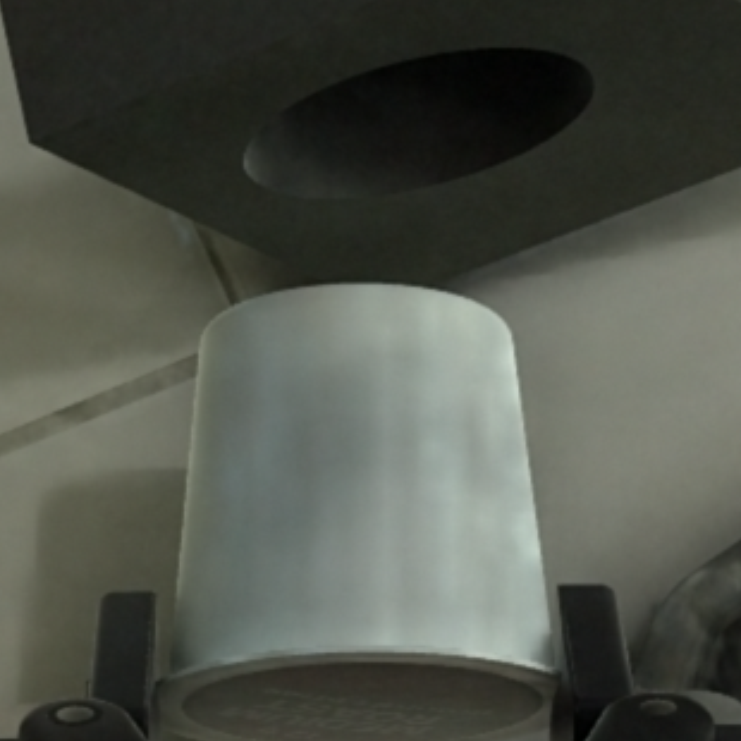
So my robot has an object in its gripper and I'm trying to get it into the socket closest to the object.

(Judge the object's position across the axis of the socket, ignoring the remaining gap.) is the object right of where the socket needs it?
no
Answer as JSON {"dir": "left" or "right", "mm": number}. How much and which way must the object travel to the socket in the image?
{"dir": "right", "mm": 12.8}
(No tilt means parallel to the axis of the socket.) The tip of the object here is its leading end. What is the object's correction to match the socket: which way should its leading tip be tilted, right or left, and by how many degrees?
Left, 12 degrees
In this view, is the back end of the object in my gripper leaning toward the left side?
Yes
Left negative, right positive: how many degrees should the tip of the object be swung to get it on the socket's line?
-12°
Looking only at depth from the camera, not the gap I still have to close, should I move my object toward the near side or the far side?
Toward the near side.
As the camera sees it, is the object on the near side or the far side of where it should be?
the far side
